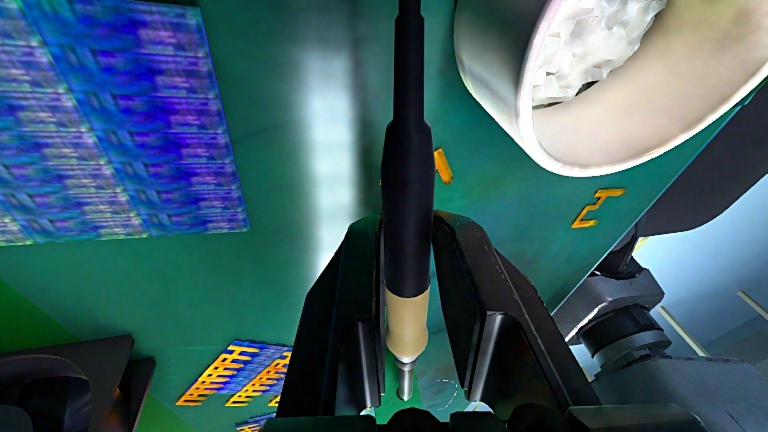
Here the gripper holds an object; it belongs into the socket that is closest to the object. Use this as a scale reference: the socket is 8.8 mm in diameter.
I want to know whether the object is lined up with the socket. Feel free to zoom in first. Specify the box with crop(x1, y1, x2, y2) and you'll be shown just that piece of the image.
crop(370, 332, 470, 432)
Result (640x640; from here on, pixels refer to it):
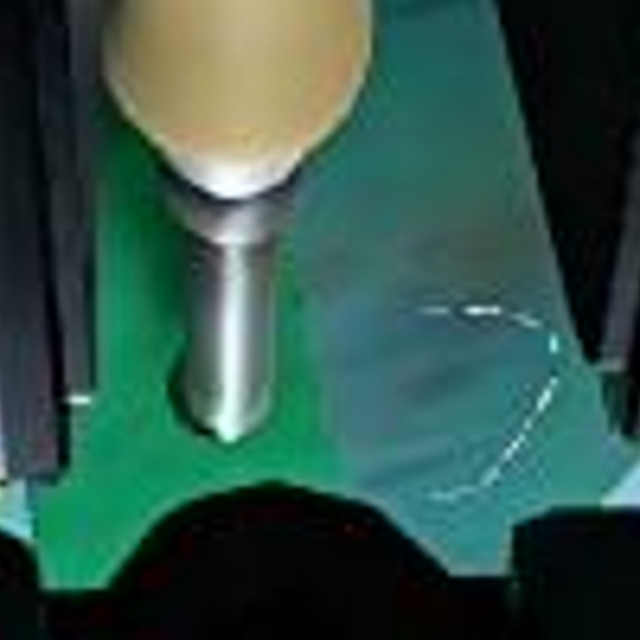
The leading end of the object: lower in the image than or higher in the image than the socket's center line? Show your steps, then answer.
Leading end at (228, 433), socket at (210, 387)
Gap along the axis ≈ 1.9 mm
Pushed straight in, it lands at (228, 439)
Its miss has a component of 52.0 px down in the image
Scale that way ≈ 11.21 px/mm
Offset = 52.0 / 11.21 = 4.6 mm
So: lower
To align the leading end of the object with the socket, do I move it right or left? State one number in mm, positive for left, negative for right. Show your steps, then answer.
Leading end at (228, 433), socket at (210, 387)
Gap along the axis ≈ 1.9 mm
Pushed straight in, it lands at (228, 439)
Its miss has a component of 16.4 px right
Scale that way ≈ 10.04 px/mm
Offset = 16.4 / 10.04 = 1.6 mm
So: +1.6
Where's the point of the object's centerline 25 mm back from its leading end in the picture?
(229, 330)
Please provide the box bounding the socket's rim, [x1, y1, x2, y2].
[166, 340, 253, 437]
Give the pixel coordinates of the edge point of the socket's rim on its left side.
(166, 388)
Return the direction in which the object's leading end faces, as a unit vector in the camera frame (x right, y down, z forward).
[0.04, 0.76, 0.65]
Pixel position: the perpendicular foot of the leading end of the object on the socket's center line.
(210, 381)
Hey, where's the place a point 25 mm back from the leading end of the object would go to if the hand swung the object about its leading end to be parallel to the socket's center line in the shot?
(228, 354)
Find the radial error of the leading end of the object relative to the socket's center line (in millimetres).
4.9
